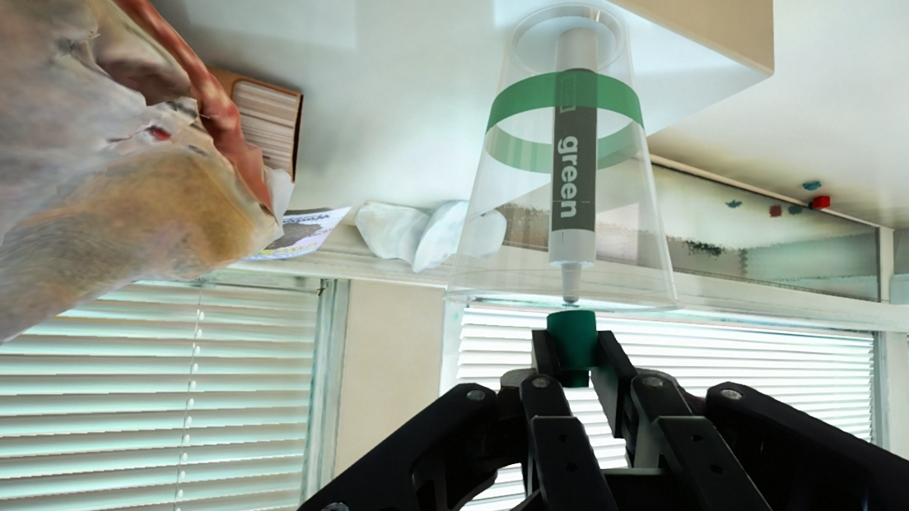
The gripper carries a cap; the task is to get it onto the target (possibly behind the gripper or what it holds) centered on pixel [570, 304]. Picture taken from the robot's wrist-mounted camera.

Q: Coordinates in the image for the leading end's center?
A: (570, 313)

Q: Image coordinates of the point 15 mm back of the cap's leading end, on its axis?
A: (572, 353)

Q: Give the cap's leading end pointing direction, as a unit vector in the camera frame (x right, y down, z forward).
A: [0.00, -0.96, 0.27]

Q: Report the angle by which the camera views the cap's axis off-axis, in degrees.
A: 79

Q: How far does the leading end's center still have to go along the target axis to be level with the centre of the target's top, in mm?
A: 3.6 mm

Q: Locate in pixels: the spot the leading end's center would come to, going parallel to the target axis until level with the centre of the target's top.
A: (570, 304)

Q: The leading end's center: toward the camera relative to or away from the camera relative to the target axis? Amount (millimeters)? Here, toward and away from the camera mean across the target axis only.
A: Can't tell exactly from this view: somewhere between 20.0 mm toward and 4.0 mm away. A closer look or another angle would help.

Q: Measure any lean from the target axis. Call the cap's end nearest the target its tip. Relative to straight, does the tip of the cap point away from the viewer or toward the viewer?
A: away

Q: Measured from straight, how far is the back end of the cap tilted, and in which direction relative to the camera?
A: 8°, toward the camera
